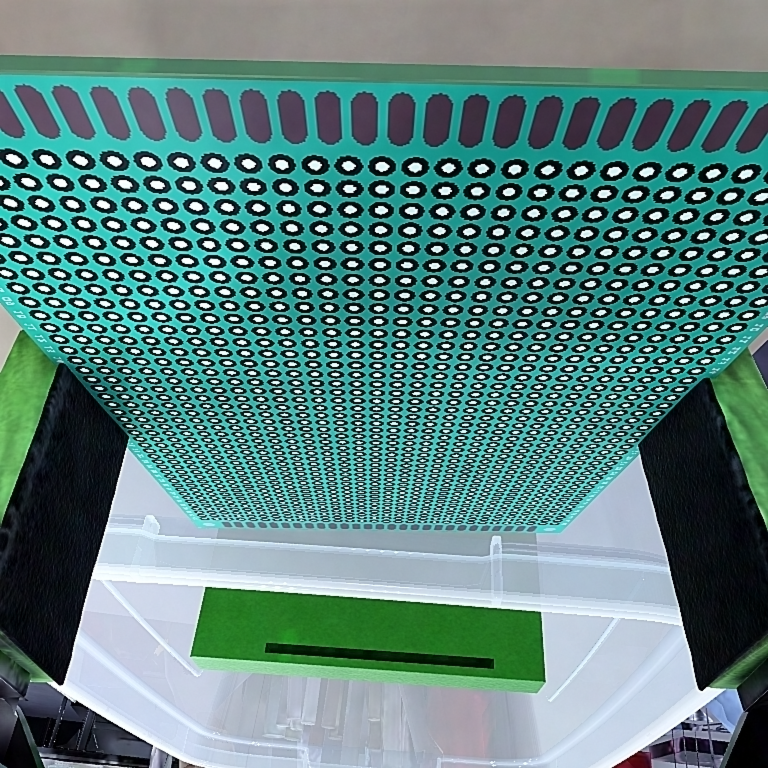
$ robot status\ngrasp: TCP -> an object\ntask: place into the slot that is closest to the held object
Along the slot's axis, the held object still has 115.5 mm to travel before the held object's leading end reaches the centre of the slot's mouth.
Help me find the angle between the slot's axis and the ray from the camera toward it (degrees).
15°
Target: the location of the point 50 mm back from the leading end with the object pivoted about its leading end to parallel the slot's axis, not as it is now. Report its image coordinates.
(379, 398)
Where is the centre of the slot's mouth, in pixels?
(379, 655)
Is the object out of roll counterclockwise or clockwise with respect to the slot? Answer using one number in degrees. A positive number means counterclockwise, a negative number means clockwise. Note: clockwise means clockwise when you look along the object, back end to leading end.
3
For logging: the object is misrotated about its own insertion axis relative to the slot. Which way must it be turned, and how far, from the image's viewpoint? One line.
clockwise 3 degrees
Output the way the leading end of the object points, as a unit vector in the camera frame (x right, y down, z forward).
[-0.02, 0.44, 0.90]
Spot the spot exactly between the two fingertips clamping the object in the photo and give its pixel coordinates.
(383, 335)
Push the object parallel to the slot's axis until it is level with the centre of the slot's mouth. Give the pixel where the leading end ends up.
(380, 664)
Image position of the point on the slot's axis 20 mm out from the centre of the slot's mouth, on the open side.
(378, 639)
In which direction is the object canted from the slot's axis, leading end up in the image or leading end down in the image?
Up
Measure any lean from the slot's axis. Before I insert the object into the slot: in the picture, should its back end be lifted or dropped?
Lifted
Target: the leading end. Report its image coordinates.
(379, 527)
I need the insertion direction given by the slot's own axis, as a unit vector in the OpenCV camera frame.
[0.00, 0.59, 0.81]
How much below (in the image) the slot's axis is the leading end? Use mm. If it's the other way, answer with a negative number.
2.9
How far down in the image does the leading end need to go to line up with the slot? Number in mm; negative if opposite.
-2.9
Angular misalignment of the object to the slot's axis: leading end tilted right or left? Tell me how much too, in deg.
Left, 1°
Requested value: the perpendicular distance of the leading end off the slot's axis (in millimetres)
3.0 mm
